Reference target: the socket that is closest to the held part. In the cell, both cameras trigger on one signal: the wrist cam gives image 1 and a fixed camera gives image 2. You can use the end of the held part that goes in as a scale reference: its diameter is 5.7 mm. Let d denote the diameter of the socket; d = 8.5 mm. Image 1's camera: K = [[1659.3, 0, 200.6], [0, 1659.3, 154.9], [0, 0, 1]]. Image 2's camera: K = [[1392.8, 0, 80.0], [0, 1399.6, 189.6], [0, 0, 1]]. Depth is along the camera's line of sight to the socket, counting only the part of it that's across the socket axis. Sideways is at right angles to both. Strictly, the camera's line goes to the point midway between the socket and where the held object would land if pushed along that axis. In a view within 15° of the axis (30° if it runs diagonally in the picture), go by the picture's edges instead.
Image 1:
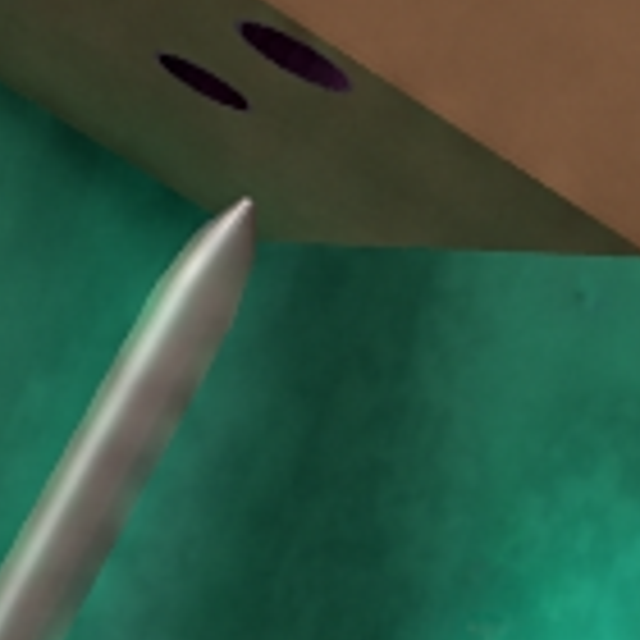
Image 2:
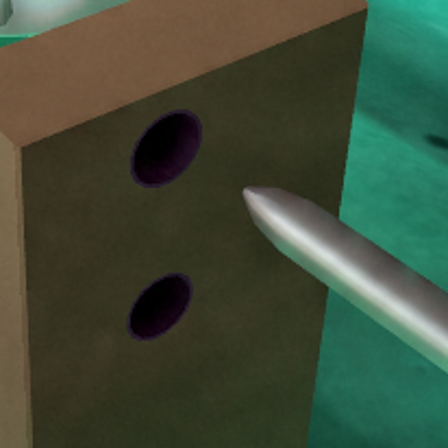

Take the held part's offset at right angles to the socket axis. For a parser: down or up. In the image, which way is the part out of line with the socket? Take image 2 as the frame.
up

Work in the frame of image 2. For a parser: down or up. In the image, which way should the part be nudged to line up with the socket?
down

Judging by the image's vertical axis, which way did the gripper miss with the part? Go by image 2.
Up

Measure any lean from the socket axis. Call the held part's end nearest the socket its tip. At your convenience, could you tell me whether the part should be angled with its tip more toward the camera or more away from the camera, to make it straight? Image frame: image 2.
Toward

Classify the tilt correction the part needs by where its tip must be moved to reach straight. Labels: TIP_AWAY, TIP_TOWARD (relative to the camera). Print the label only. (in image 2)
TIP_TOWARD

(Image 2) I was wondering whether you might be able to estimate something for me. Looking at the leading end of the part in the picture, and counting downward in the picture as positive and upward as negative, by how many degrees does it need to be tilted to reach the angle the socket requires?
-3°

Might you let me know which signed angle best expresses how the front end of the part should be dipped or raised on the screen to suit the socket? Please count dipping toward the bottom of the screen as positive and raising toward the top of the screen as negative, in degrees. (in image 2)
-3°

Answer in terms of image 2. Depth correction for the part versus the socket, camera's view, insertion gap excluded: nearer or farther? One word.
nearer

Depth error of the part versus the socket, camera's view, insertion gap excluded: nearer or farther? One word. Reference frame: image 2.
farther

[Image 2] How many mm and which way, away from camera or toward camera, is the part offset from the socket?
1.4 mm away from the camera.
